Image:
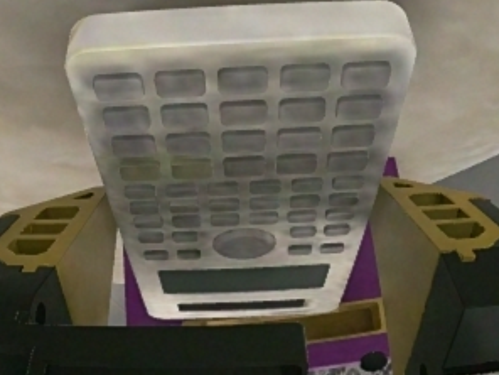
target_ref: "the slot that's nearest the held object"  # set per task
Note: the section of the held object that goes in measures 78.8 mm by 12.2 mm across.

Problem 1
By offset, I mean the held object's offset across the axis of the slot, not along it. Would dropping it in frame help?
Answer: Yes
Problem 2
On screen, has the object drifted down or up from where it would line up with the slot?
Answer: Up
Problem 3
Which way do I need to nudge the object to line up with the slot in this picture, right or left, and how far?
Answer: Right, 20.8 mm
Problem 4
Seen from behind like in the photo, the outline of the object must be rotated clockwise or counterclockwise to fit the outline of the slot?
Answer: counterclockwise
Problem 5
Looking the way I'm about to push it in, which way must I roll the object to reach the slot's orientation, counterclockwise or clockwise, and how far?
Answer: Counterclockwise, 3.8°.
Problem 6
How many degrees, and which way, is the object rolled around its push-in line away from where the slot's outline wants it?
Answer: 3.8° clockwise.
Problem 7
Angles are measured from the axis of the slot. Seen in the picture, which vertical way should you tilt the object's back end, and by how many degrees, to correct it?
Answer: Down, 10.6°
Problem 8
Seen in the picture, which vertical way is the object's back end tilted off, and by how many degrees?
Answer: Up, 10.6°
